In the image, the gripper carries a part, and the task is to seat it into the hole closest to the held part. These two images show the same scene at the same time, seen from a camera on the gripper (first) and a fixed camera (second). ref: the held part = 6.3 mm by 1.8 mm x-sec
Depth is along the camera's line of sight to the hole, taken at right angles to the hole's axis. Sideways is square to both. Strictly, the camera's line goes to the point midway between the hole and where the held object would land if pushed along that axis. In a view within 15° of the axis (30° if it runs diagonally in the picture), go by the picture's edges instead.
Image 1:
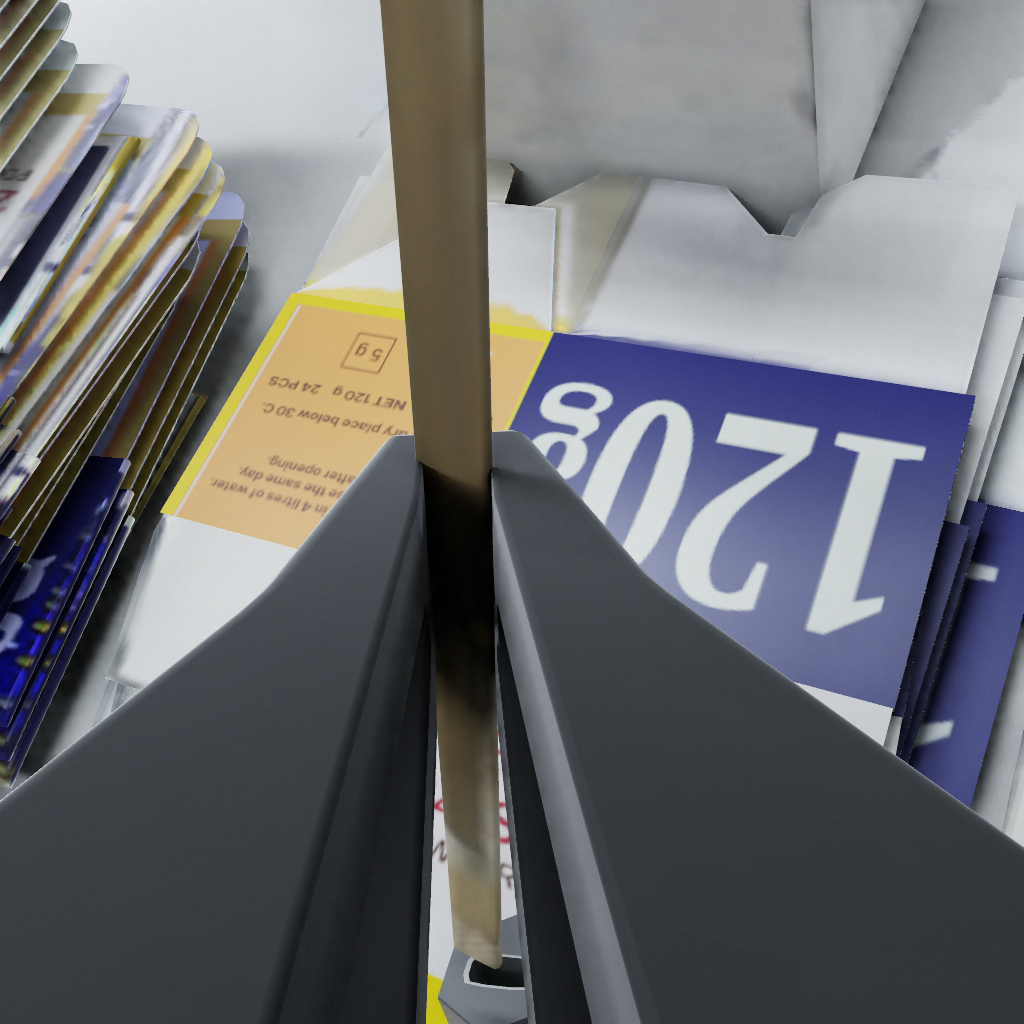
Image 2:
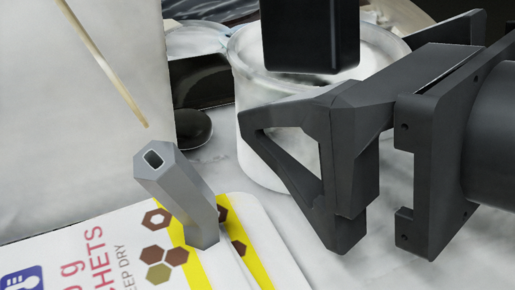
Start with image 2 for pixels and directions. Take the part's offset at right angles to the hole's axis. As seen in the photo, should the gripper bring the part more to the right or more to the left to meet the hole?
It should bring it more to the left.
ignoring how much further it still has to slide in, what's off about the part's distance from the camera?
it's too far
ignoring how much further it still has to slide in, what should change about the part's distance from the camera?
make it closer
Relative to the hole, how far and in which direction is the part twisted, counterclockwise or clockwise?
It's twisted 15° clockwise.
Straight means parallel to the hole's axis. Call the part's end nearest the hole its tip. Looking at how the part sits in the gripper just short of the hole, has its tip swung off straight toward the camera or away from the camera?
Its tip has swung 14° toward the camera.
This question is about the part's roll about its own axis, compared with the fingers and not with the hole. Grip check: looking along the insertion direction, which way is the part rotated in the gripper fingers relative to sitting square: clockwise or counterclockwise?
Clockwise
